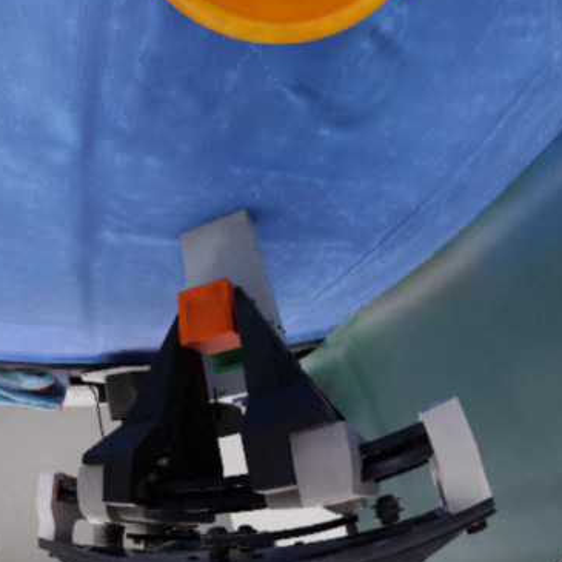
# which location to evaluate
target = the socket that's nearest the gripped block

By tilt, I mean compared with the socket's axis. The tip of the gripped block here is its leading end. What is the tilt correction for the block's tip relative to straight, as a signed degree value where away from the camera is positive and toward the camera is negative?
+6°
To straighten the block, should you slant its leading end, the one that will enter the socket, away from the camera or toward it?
away
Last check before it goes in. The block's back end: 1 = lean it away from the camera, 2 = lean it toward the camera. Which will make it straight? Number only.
2
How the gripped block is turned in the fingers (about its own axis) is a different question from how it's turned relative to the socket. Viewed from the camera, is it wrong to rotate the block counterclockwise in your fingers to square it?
No
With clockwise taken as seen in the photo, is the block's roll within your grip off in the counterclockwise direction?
No
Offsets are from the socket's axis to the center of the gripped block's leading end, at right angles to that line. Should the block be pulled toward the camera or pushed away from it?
pushed
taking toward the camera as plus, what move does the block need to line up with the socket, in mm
-3.5 mm
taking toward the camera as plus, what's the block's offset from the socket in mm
+3.5 mm
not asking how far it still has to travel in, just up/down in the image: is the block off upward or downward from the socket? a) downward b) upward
b
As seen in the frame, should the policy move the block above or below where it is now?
Below
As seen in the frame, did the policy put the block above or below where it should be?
Above
